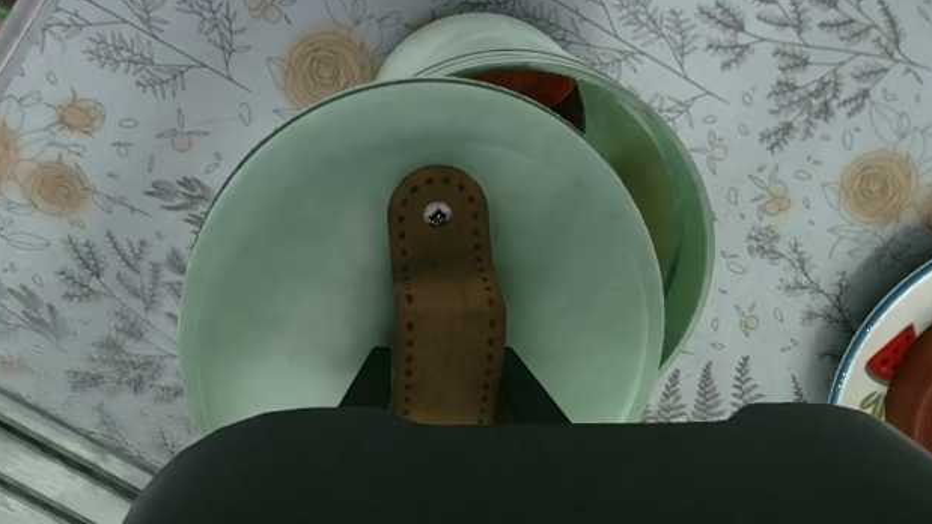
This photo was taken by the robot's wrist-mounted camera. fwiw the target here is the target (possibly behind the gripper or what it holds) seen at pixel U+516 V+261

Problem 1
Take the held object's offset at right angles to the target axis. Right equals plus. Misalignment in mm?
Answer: -23.7 mm

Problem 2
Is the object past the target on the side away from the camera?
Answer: Yes

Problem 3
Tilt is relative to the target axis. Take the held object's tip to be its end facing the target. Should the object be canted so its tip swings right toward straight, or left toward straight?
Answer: Right

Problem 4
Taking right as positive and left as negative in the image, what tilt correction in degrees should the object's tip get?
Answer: 4.5°
